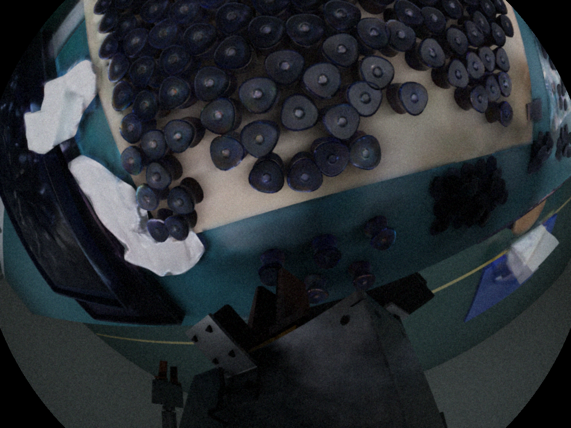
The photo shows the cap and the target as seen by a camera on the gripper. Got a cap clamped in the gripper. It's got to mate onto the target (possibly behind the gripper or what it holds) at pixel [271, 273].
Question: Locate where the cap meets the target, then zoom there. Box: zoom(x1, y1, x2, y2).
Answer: zoom(220, 220, 320, 320)
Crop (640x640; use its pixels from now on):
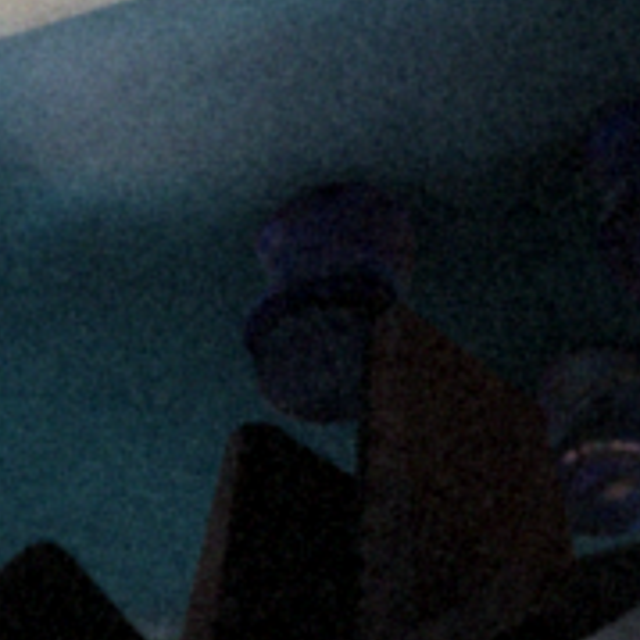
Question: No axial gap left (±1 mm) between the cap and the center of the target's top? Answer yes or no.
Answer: No
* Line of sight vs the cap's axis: 39.8 degrees
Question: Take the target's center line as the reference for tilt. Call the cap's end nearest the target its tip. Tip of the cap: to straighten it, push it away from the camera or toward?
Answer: Toward
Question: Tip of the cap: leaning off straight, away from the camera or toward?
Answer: Away
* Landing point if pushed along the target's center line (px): (331, 342)
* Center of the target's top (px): (330, 344)
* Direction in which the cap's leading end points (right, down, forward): [0.01, -0.38, 0.92]
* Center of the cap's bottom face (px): (329, 367)
